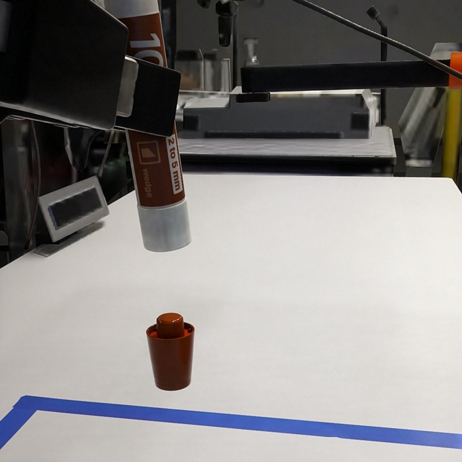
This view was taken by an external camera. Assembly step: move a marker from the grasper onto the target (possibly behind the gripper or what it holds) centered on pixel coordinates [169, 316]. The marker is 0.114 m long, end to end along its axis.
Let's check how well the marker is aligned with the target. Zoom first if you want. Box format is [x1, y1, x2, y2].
[20, 70, 300, 350]
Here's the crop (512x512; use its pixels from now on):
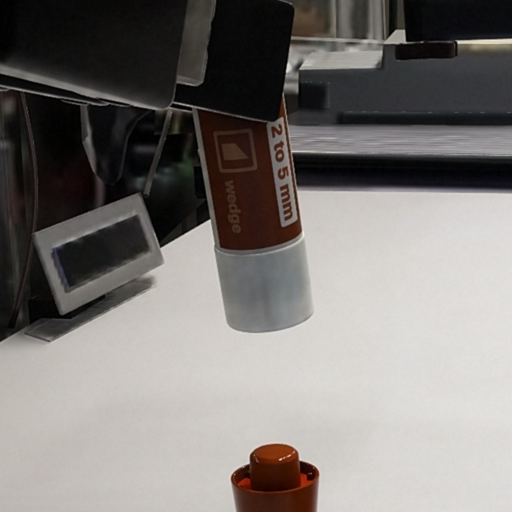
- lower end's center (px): (270, 315)
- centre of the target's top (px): (273, 450)
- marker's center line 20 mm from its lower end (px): (256, 222)
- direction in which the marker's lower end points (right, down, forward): [0.11, 0.93, 0.36]
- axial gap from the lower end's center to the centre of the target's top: 30.7 mm
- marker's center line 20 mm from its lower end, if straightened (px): (266, 218)
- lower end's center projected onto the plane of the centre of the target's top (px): (277, 457)

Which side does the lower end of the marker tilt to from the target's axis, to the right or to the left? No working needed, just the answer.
right

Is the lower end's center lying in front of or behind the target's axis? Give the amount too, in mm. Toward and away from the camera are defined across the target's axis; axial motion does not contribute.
in front, 3.7 mm

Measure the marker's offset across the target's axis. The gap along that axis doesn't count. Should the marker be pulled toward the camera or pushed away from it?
pushed

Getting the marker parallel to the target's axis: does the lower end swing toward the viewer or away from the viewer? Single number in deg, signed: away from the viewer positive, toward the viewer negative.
-6
